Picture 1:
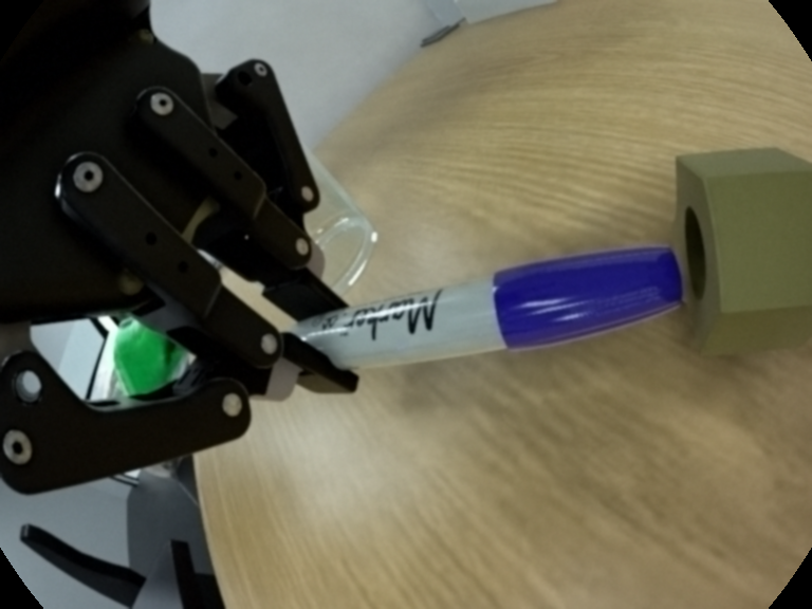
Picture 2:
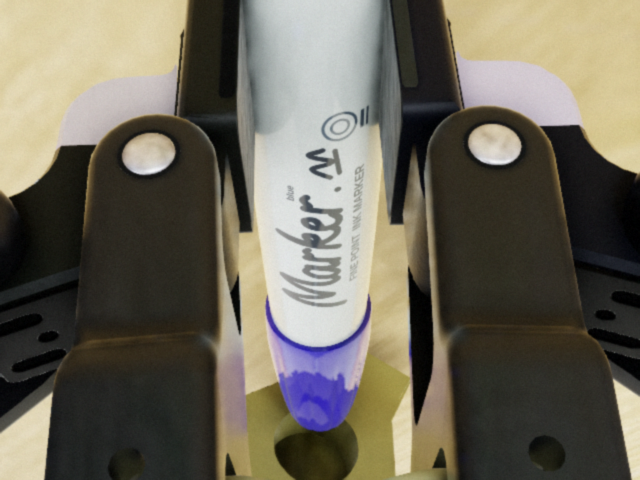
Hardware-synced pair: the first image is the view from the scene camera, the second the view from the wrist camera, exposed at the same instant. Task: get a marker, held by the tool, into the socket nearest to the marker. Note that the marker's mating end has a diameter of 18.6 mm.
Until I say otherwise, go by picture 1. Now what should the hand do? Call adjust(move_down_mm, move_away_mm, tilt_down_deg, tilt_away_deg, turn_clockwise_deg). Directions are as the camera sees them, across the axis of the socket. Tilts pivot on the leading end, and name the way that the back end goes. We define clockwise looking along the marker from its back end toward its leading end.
adjust(-4.6, -7.2, -6, 10, 0)
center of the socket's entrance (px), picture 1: x=694, y=253
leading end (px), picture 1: x=672, y=276
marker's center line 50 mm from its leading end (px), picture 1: x=485, y=314
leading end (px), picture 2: x=319, y=402
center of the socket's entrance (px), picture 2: x=316, y=444
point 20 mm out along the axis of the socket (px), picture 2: x=331, y=403
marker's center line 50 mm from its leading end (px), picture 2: x=318, y=288
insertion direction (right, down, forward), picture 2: [-0.17, 0.66, 0.73]
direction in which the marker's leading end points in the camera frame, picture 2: [0.01, 0.60, 0.80]
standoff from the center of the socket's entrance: 5 mm
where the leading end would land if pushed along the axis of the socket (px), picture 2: x=316, y=413
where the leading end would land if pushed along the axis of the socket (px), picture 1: x=691, y=274
